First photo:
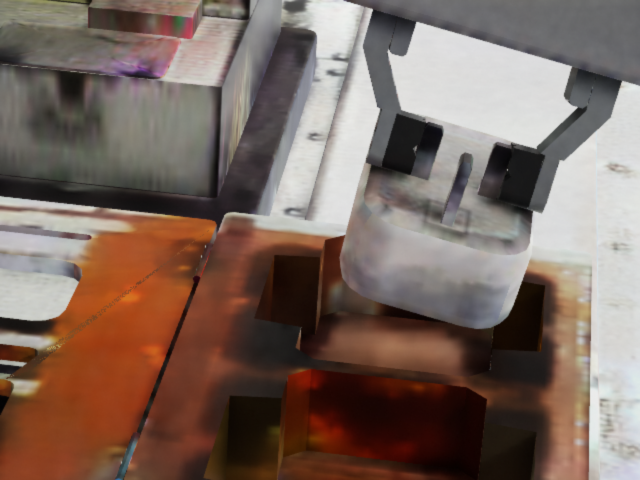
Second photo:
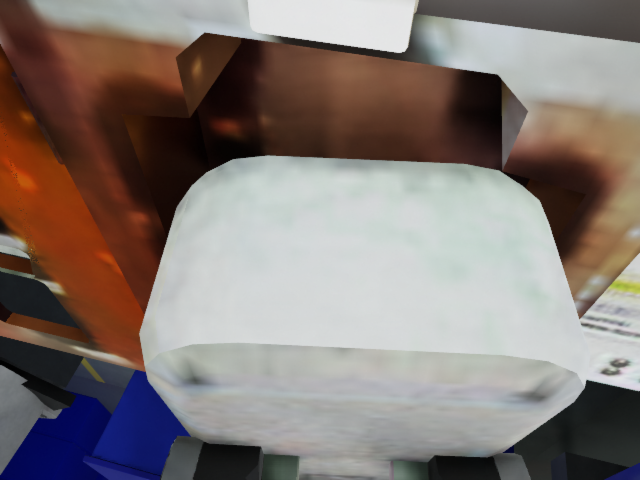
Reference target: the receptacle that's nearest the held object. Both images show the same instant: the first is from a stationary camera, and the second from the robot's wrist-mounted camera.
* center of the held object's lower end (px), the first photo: [428, 256]
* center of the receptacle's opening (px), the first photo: [404, 301]
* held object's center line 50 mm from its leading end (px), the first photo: [471, 124]
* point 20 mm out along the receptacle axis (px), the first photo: [409, 247]
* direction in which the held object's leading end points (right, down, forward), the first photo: [-0.24, 0.82, 0.51]
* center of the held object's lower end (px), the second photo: [348, 291]
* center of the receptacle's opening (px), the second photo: [335, 225]
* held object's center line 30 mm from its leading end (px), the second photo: [346, 447]
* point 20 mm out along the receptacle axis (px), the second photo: [314, 297]
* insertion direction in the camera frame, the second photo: [0.23, -0.75, 0.62]
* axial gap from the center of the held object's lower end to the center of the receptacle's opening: 17.4 mm
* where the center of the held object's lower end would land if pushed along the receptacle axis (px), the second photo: [363, 228]
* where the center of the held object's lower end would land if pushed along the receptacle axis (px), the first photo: [424, 302]

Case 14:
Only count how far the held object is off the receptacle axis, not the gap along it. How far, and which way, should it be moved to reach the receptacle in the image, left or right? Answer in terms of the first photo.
6.5 mm left

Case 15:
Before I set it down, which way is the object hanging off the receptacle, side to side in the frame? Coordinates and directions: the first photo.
Right

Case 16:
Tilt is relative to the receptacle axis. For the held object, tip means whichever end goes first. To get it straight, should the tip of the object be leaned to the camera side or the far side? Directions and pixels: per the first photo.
Lean it 3.0° to the camera side.

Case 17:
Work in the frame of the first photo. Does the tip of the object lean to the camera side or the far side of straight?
It leans to the far side, by 3.0°.

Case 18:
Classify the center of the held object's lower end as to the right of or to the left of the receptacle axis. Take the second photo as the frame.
right
